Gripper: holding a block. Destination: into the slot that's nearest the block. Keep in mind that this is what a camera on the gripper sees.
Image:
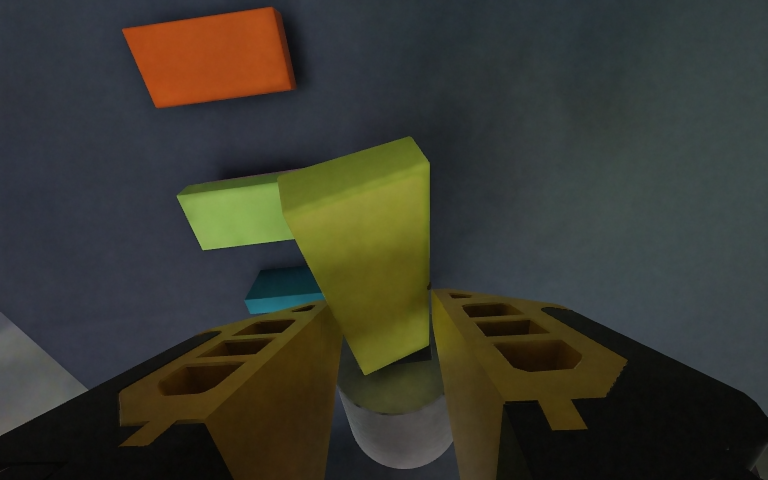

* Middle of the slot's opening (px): (395, 350)
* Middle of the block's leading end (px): (393, 347)
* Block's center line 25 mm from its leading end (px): (387, 322)
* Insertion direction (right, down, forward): [0.13, 0.85, 0.51]
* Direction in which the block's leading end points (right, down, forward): [0.11, 0.64, 0.76]
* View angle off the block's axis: 21.2°
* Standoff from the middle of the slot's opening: 7 mm
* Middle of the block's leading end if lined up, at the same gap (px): (393, 339)
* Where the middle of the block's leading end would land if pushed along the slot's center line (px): (395, 359)
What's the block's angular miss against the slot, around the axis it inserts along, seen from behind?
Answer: 18.2 degrees counterclockwise
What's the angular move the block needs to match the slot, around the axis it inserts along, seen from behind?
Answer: 18.2 degrees clockwise
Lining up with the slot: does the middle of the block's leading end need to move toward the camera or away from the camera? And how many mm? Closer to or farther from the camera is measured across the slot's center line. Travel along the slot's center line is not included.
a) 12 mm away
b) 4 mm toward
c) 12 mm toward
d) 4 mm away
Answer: d
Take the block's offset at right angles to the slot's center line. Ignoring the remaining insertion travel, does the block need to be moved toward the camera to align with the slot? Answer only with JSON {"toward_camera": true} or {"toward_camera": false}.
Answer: {"toward_camera": false}
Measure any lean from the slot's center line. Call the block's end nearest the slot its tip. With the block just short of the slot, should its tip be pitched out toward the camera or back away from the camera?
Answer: Out toward the camera
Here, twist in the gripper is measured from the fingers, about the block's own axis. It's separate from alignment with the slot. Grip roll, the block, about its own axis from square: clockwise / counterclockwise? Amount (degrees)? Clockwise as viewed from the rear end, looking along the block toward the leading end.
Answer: 19.7° counterclockwise
